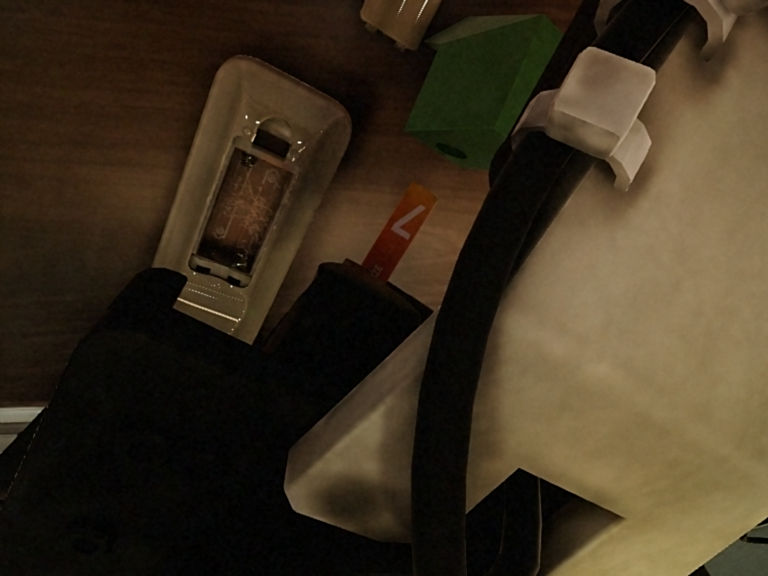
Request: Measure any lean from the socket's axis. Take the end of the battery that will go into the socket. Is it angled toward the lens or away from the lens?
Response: Toward the lens

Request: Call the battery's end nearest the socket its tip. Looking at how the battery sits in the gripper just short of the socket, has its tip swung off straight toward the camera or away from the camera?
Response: Its tip has swung 3.4° toward the camera.

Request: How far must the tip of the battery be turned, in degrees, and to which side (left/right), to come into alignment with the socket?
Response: 8.6 degrees, left

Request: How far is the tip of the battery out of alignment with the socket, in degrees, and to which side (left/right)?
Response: 8.6 degrees, right

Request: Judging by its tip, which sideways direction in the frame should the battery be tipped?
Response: Left

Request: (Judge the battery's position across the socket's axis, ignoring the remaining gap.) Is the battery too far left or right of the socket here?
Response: left

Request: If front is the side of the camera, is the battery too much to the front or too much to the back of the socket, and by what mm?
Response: Too much to the front, 1.9 mm.

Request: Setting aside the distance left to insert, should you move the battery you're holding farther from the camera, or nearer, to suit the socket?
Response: Farther

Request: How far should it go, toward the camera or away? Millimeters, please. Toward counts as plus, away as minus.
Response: -1.9 mm
